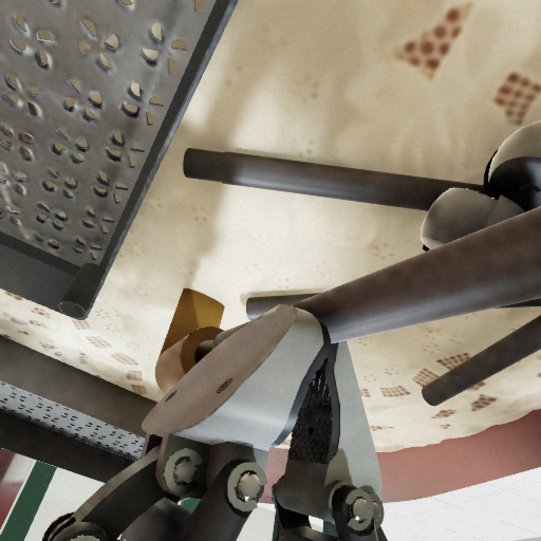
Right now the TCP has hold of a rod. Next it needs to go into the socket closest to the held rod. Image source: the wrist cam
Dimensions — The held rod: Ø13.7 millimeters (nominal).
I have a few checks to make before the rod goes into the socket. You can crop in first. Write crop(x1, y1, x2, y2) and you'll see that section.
crop(150, 300, 260, 410)
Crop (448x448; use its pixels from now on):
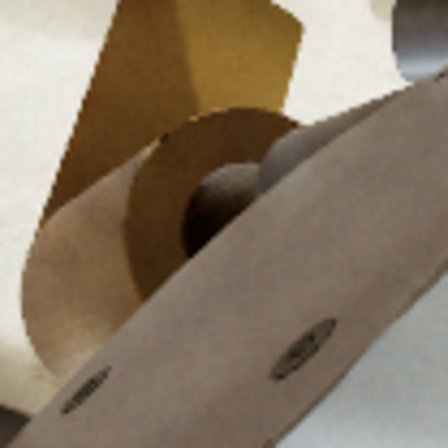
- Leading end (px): (319, 196)
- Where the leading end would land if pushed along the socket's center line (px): (237, 235)
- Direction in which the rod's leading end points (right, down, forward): [-0.47, 0.27, 0.84]
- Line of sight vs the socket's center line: 21 deg
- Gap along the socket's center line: 0.0245 m
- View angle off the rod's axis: 24 deg
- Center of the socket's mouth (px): (250, 233)
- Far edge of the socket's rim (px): (310, 204)
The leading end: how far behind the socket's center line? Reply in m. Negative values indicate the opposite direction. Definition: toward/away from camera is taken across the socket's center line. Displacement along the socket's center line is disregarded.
-0.0016
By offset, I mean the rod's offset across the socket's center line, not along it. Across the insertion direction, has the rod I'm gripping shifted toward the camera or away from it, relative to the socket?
It has shifted toward the camera.
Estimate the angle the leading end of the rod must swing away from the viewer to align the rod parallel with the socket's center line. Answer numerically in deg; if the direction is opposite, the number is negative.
0
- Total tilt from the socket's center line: 4 deg
